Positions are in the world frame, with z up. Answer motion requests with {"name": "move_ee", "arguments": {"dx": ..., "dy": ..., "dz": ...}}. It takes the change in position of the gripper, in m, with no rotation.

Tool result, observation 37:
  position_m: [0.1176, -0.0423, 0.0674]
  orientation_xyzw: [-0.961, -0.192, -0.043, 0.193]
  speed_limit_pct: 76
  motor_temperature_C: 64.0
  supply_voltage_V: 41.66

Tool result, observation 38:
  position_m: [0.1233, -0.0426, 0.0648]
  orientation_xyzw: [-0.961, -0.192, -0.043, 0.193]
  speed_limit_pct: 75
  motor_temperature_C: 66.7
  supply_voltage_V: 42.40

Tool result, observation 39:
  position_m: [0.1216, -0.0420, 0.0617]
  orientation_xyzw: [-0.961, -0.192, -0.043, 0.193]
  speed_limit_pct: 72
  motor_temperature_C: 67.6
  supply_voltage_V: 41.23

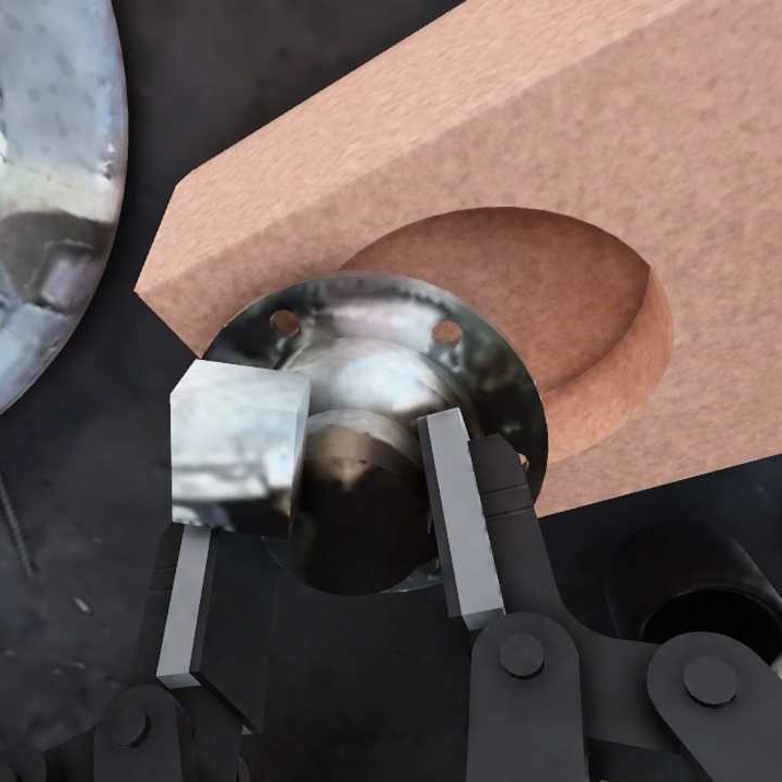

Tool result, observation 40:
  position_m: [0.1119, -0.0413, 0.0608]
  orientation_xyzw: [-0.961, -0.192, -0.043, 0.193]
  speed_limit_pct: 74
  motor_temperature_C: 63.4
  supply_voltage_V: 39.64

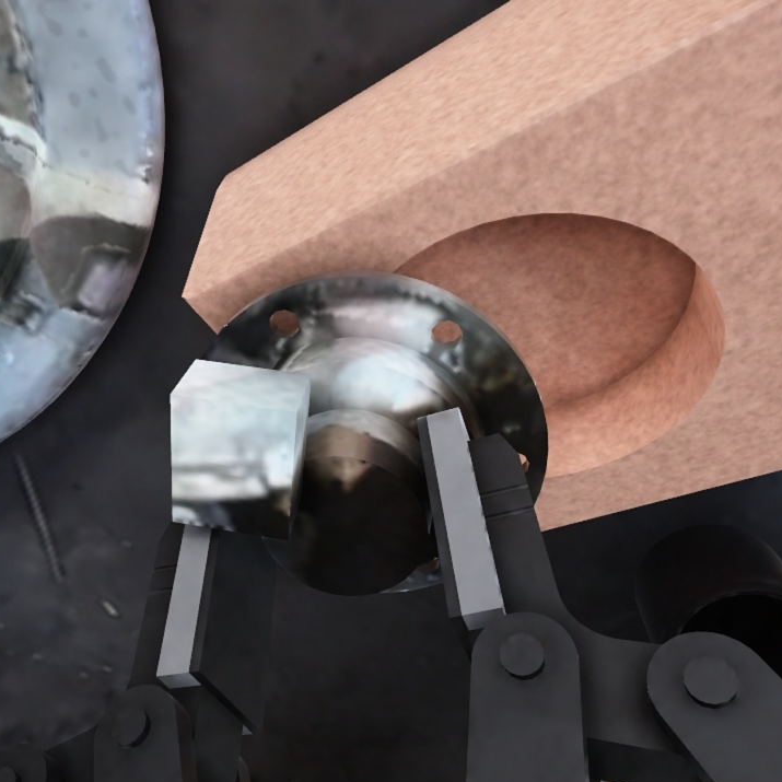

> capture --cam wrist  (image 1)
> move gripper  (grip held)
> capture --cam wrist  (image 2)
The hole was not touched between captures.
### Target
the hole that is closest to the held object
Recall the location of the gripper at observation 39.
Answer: [0.1216, -0.0420, 0.0617]
